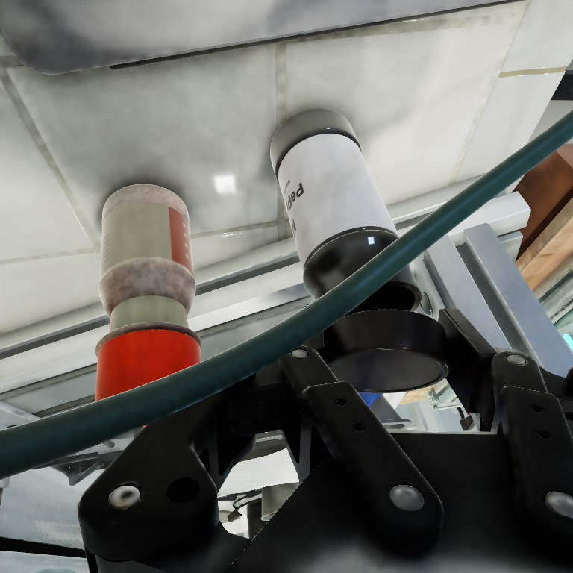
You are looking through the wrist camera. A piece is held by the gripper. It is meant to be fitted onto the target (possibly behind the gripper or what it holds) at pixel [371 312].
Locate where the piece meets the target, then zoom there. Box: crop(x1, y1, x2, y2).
crop(290, 200, 510, 420)
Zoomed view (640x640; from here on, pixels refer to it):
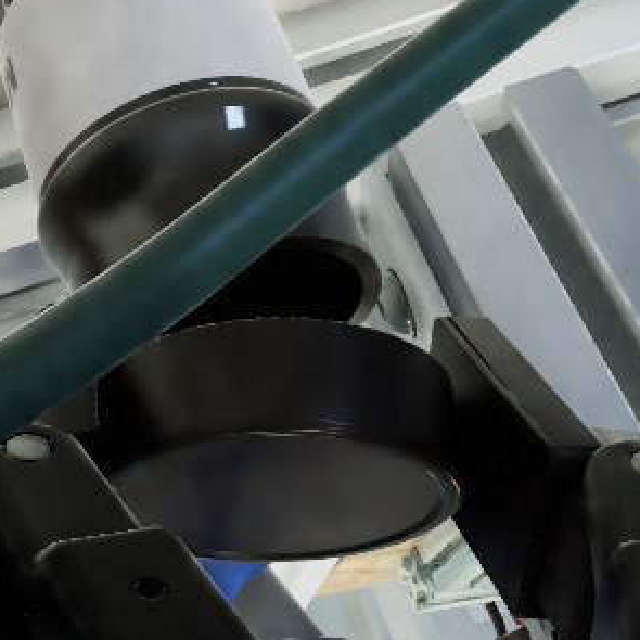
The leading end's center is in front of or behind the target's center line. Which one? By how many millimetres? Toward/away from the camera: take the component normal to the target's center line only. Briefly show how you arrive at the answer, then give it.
Leading end at [266, 401], target at [235, 327]
Gap along the axis ≈ 11.6 mm
Pushed straight on, it lands at [238, 325]
Its miss has a component of 1.0 px toward the viewer
Scale that way ≈ 3.45 px/mm
Offset = 1.0 / 3.45 = 0.3 mm
Answer: 0.3 mm in front
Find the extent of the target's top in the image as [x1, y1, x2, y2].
[89, 237, 382, 402]
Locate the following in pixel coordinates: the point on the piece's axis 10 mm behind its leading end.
[271, 475]
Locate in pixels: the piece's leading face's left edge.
[96, 417]
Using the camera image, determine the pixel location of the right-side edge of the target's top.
[383, 276]
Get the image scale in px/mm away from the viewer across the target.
3.4
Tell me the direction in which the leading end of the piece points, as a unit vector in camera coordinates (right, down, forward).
[0.06, -0.85, 0.53]
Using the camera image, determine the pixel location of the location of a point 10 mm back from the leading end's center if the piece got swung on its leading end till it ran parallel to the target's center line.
[292, 472]
